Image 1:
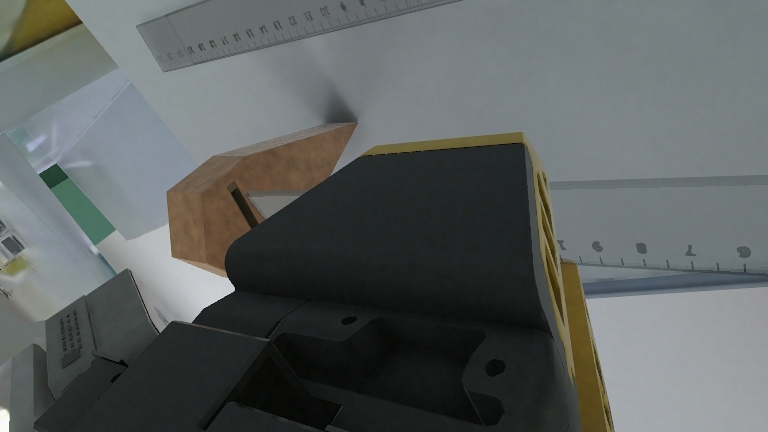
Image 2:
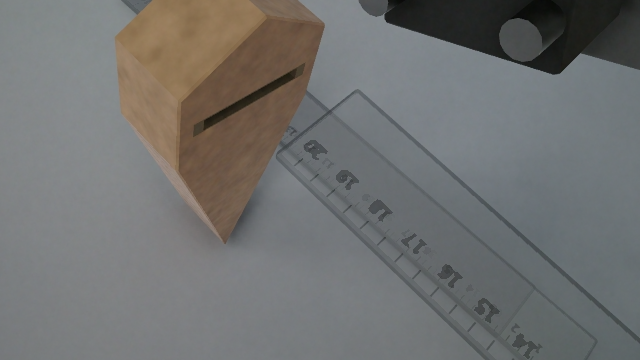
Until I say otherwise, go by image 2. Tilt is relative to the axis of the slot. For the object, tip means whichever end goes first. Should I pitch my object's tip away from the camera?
Yes.

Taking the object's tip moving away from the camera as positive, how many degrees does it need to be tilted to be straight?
4°

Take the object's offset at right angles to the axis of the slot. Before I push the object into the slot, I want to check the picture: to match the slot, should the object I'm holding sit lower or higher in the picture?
lower
